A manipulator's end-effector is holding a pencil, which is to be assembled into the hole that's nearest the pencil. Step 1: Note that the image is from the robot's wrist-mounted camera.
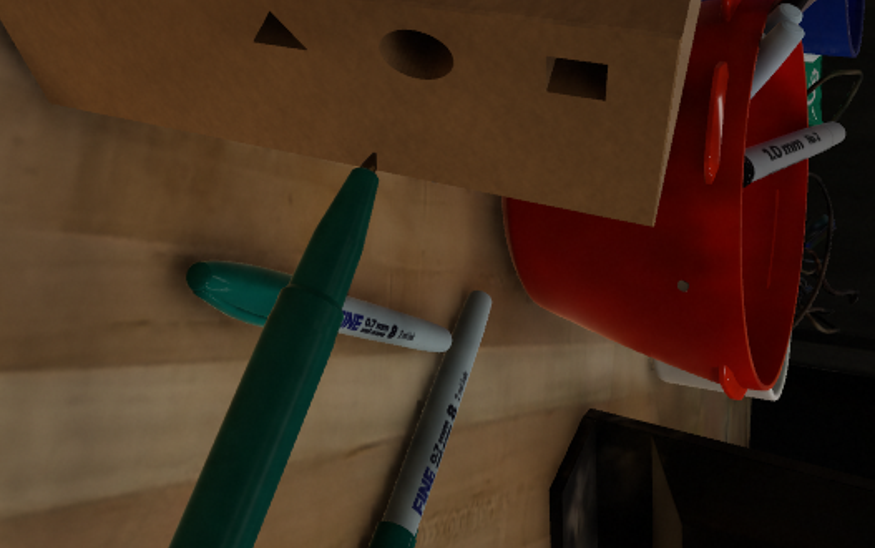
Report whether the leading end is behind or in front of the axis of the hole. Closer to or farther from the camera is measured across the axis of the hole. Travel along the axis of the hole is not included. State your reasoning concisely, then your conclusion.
Leading end at (374, 153), hole at (415, 55)
Gap along the axis ≈ 15.3 mm
Pushed straight in, it lands at (409, 63)
Its miss has a component of 9.7 px away from the viewer
Scale that way ≈ 4.51 px/mm
Offset = 9.7 / 4.51 = 2.2 mm
Answer: Behind
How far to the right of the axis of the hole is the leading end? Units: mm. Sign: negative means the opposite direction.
-0.4
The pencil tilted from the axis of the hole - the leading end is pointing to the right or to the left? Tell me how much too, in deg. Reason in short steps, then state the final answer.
Leading end at (374, 153)
30 mm back along its center line: (285, 368)
If it were straight, that would be at (293, 363)
The difference has a component of 6.0 px to the left
At about 8.89 px/mm, that's 6.0 / 8.89 = 0.7 mm
Its back end leans asin(0.7 / 30) = 1° that way, so its leading end points to the right
Answer: Right, 1°
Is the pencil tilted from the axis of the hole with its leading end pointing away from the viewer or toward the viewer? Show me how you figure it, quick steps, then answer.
If it were straight, the pencil would be seen about 59° from end-on
It's seen about 65° from end-on
Its back end leans 65 - 59 = 6° away from the viewer, so its leading end points toward the viewer
Answer: Toward
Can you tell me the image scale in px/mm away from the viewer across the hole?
4.6
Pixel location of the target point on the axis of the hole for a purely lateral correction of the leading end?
(380, 146)
